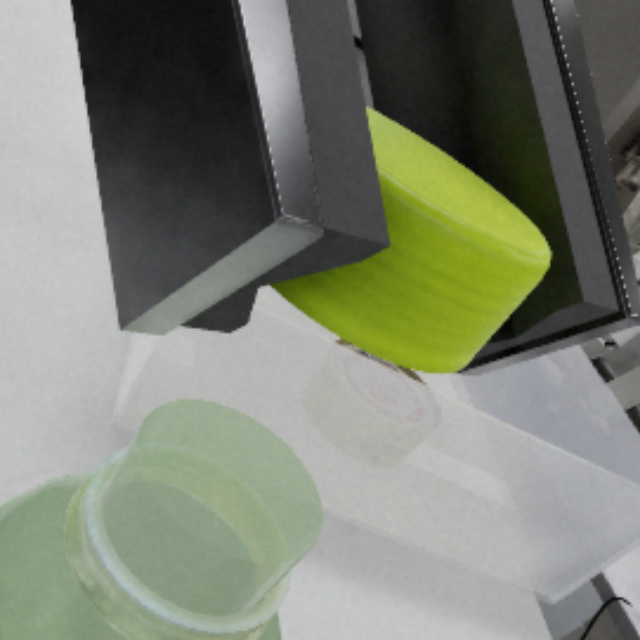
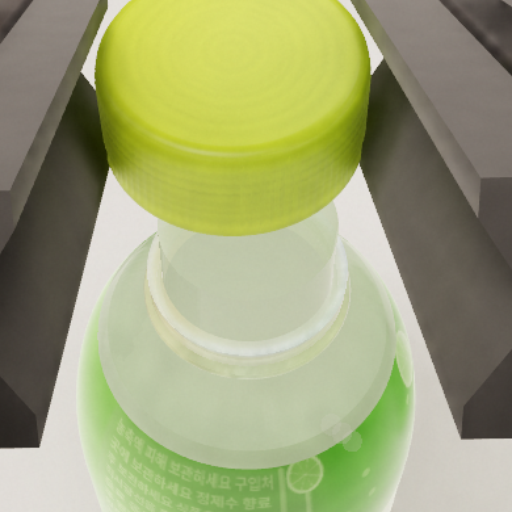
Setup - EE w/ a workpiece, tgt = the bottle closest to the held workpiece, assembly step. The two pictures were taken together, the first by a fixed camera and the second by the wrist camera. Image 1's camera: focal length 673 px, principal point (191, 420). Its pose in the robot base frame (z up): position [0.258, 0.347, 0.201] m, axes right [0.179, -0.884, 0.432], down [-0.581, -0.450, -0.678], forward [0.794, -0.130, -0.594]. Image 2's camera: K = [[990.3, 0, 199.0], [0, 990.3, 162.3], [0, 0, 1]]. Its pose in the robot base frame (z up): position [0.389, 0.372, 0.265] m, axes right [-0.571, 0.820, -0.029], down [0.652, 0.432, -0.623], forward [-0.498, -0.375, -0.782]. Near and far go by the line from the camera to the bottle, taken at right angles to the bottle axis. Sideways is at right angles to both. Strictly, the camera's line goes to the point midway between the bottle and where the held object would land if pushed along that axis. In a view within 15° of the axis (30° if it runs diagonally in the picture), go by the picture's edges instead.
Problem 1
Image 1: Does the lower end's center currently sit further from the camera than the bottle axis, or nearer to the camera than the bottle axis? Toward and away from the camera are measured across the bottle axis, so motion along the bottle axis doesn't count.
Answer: Further
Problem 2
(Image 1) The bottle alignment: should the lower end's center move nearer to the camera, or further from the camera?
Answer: Nearer
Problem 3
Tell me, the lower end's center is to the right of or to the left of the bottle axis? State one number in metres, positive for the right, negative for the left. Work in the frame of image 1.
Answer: -0.0028
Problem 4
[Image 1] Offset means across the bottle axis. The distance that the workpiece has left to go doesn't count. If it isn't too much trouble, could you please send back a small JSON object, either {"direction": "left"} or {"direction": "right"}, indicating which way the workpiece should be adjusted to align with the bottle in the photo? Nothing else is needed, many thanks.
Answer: {"direction": "right"}
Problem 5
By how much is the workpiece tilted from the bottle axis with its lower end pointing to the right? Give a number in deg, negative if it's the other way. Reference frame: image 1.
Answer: 0
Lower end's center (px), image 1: (347, 274)
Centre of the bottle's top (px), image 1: (233, 474)
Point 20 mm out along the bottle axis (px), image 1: (322, 354)
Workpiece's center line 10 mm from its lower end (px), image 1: (406, 191)
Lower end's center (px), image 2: (233, 128)
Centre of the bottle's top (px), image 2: (247, 221)
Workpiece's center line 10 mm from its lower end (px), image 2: (231, 69)
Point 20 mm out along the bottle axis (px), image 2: (249, 130)
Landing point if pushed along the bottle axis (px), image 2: (233, 253)
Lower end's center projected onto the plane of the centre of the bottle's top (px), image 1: (229, 441)
